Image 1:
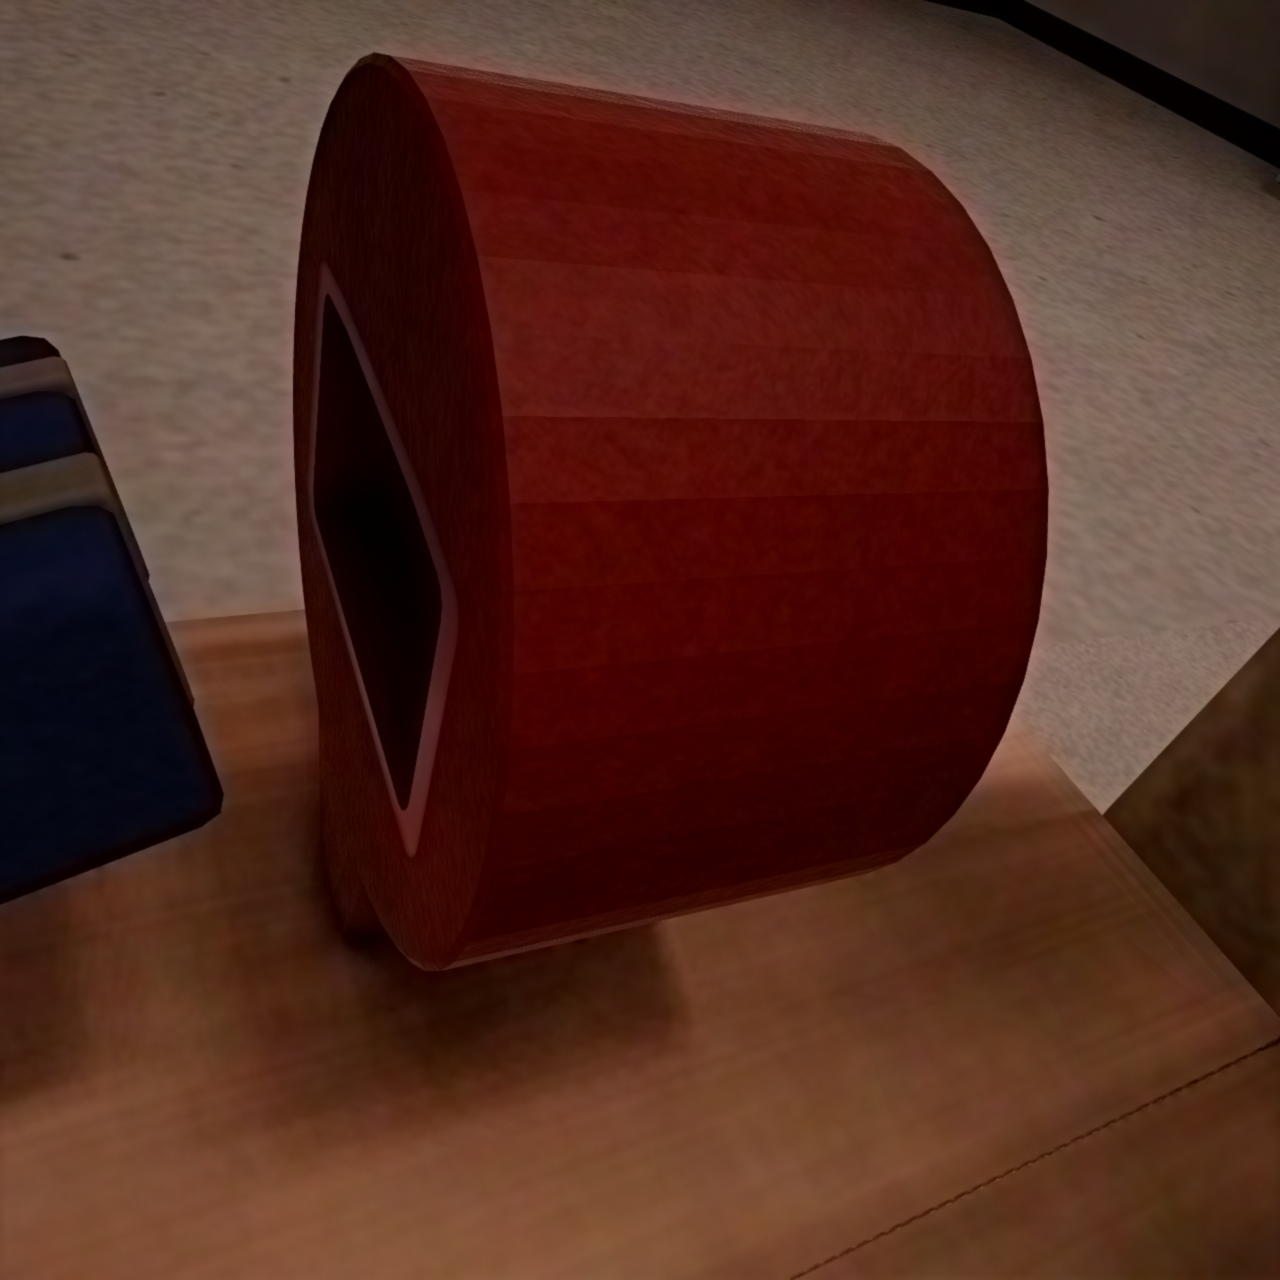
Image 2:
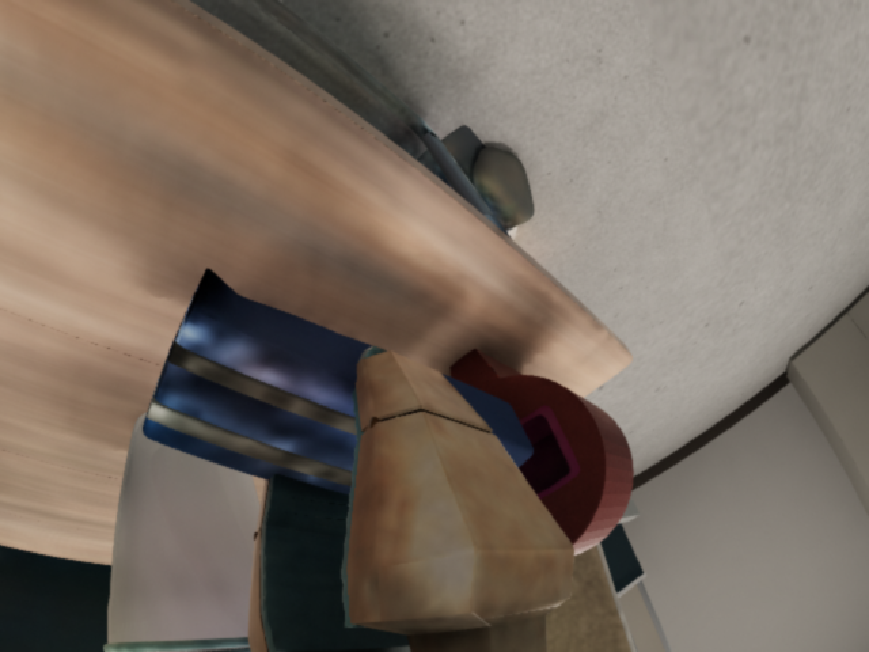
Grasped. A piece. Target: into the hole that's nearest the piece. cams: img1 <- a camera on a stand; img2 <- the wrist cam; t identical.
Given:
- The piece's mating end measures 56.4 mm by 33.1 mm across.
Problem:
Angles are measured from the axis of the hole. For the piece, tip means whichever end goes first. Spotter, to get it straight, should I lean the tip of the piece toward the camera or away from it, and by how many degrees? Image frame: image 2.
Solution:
Away from the camera, 14°
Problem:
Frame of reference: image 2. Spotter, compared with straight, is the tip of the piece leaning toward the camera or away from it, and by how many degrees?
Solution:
Toward the camera, 14°
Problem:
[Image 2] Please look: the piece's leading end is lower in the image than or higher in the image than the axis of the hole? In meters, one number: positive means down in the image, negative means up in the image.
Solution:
0.000
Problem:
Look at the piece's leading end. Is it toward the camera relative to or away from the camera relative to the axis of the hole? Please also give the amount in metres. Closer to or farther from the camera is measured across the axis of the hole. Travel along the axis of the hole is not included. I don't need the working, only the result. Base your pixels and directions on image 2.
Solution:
0.000 m
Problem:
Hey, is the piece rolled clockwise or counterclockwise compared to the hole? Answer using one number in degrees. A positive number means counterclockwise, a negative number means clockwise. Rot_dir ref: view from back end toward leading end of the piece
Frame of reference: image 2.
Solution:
9
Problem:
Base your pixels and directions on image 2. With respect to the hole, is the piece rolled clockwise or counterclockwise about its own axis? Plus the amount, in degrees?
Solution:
Counterclockwise, 9°
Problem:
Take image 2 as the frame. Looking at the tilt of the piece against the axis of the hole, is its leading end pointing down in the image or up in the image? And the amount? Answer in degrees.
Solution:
Down, 6°
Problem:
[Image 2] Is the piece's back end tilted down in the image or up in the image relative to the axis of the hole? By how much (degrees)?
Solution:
Up, 6°
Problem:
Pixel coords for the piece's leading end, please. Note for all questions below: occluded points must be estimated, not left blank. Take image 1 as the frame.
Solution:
(137, 549)
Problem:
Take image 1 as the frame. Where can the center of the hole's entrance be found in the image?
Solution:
(363, 535)
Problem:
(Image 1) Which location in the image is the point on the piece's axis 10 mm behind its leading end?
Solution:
(36, 577)
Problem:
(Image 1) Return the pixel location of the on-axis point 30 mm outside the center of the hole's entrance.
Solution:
(71, 547)
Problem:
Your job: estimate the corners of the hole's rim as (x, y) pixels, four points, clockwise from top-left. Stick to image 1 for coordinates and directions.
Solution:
(325, 276), (446, 586), (405, 826), (312, 504)
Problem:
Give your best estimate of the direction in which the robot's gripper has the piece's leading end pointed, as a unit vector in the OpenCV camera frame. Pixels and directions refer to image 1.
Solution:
[0.87, -0.33, 0.37]
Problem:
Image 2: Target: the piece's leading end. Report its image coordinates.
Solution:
(482, 466)
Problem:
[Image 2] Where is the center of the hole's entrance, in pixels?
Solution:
(508, 471)
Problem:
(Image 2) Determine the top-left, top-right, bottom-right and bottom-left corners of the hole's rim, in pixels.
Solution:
(453, 466), (542, 411), (572, 474), (475, 526)
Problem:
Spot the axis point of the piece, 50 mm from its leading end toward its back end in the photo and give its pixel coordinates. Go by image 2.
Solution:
(392, 438)
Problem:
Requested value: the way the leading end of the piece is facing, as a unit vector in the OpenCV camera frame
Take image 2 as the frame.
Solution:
[0.76, 0.40, 0.51]
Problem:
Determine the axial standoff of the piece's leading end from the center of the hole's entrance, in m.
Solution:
0.024 m
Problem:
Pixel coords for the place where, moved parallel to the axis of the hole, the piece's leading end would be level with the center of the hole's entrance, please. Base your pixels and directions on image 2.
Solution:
(508, 470)
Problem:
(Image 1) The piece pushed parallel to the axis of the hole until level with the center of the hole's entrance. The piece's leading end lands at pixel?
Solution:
(363, 540)
